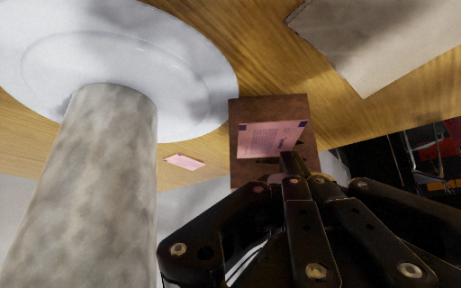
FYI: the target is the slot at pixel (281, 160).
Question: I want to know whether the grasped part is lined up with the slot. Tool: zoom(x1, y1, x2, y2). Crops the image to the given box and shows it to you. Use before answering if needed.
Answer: zoom(170, 50, 330, 210)
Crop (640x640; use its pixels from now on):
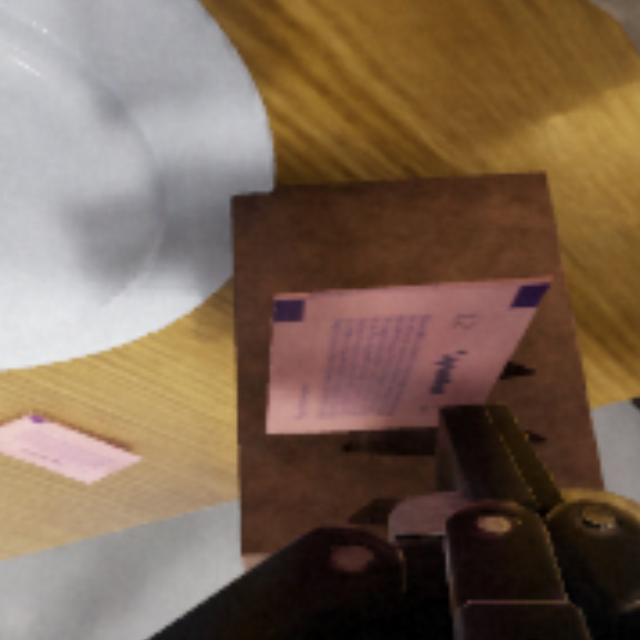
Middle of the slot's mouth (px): (443, 440)
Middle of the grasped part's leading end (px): (369, 429)
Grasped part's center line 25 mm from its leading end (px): (384, 383)
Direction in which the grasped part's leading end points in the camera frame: [0.03, 0.32, 0.95]
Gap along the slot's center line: 19 mm
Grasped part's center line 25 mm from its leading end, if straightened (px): (380, 368)
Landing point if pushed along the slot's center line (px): (362, 465)
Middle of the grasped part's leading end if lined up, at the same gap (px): (457, 402)

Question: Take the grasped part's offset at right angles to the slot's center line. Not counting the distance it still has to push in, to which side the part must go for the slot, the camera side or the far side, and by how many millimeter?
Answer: To the far side, 9 mm.

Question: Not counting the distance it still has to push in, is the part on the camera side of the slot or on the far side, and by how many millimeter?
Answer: On the camera side, 9 mm.

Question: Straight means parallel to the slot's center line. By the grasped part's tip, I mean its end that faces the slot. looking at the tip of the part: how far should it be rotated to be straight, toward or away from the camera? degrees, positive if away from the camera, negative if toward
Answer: -5.0°

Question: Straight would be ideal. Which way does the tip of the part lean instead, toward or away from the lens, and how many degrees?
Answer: Away from the lens, 5.0°

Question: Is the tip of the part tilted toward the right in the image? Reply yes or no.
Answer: no

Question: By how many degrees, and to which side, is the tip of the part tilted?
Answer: 2.9° to the left
